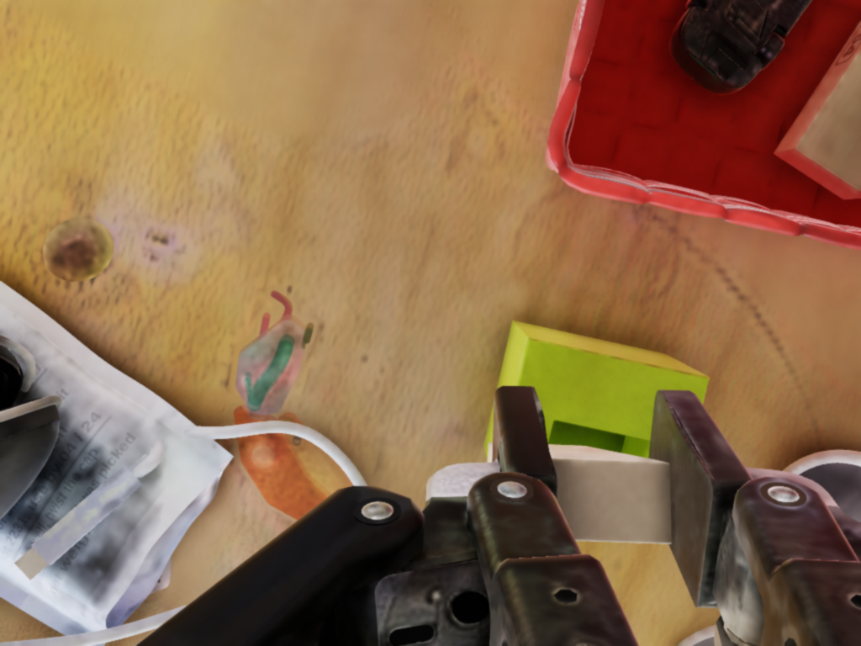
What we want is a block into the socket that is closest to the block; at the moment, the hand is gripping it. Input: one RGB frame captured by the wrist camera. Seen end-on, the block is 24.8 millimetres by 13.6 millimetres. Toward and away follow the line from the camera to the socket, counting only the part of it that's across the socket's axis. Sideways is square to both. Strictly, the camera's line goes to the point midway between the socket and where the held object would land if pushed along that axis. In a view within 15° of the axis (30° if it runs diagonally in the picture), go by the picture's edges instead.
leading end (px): (536, 471)
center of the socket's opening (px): (597, 459)
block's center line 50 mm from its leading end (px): (575, 488)
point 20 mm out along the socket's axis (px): (612, 480)
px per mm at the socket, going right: 3.9
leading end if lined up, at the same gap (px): (601, 464)
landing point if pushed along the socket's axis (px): (533, 465)
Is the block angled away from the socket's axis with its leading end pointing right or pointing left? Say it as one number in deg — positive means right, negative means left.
-7
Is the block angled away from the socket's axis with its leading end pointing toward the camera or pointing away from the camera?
away
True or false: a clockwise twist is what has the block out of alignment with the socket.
False
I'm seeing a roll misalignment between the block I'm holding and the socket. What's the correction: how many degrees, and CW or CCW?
10° CW
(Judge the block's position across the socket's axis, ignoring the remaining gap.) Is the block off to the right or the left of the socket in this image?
The left
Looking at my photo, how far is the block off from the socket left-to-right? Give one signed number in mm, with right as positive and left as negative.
-14.8 mm
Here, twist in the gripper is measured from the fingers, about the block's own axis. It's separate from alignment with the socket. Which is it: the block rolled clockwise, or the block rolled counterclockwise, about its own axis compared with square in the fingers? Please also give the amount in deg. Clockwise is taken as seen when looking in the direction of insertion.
clockwise, 1 degree
